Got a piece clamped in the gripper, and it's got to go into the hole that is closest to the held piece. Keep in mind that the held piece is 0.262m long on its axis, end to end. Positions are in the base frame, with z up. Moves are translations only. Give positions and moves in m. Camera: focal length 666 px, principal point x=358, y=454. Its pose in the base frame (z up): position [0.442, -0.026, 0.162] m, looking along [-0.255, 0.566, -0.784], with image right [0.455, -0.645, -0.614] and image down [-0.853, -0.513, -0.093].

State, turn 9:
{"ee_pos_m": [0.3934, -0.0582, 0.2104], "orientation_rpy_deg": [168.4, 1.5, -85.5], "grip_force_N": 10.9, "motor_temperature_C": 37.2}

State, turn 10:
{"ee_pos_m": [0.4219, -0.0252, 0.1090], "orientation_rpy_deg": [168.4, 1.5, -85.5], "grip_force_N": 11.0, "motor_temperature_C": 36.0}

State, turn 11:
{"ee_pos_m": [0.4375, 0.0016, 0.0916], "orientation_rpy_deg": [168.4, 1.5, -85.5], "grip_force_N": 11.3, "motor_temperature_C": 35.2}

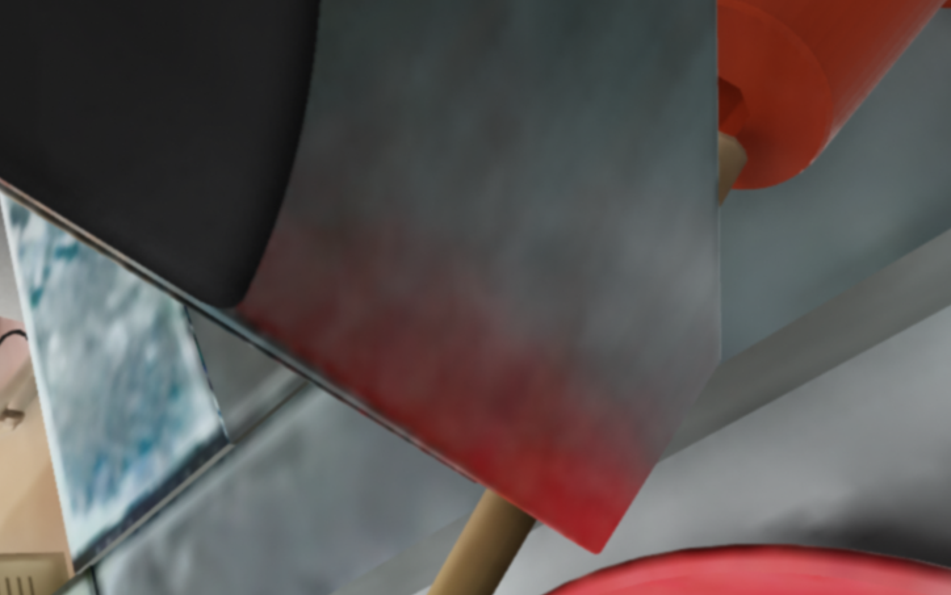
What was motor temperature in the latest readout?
35.2 C
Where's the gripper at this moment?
[0.4375, 0.0016, 0.0916]
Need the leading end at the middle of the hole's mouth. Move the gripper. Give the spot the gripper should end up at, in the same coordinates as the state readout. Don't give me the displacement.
[0.4403, 0.0041, 0.0921]
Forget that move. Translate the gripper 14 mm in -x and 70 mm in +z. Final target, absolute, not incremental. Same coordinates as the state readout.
[0.4235, 0.0016, 0.1616]
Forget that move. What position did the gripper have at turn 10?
[0.4219, -0.0252, 0.1090]
